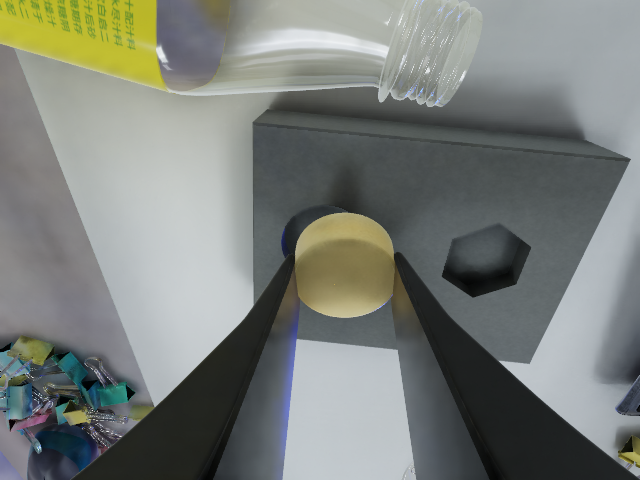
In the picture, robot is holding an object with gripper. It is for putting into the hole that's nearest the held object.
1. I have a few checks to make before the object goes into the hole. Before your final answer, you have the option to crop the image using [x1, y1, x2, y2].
[240, 120, 470, 350]
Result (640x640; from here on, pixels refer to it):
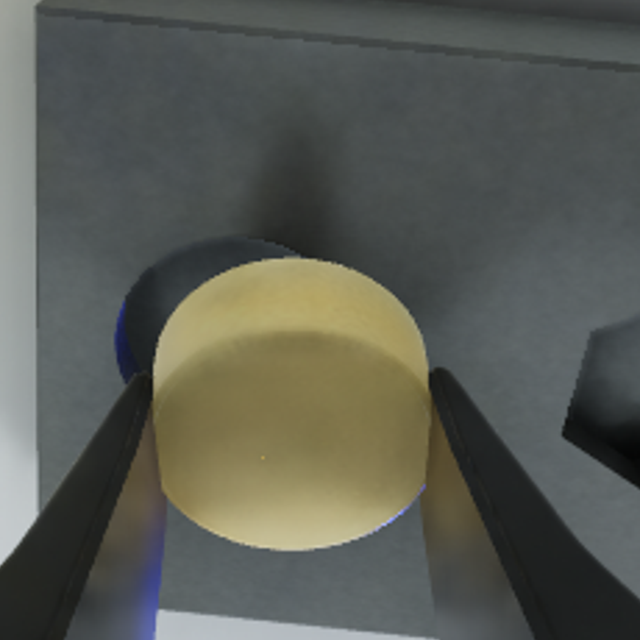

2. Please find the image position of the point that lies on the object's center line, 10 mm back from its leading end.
x=290, y=427

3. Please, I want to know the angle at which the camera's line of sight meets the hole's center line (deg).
29

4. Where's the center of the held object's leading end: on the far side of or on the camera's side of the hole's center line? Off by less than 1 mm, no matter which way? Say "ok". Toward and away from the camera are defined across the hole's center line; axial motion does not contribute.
camera's side

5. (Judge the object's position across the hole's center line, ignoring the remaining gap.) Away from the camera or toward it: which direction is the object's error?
Toward the camera.

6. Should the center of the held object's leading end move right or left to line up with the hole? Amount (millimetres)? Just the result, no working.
6.9 mm left

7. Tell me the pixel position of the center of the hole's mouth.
x=236, y=350

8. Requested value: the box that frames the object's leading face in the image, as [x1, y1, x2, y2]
[155, 257, 425, 471]

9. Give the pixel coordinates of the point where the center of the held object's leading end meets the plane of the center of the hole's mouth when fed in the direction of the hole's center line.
x=290, y=308

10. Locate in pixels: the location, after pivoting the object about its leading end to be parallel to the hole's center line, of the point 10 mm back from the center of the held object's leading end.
x=289, y=418

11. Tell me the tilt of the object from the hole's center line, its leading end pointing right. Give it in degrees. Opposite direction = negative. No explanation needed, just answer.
-1

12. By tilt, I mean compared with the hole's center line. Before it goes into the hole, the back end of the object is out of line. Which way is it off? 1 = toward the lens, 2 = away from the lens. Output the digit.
2

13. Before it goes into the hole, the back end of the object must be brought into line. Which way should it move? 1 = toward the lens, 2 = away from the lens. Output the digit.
1

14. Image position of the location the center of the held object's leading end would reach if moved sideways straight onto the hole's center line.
x=229, y=417

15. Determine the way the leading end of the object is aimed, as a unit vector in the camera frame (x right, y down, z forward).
[0.04, -0.58, 0.82]
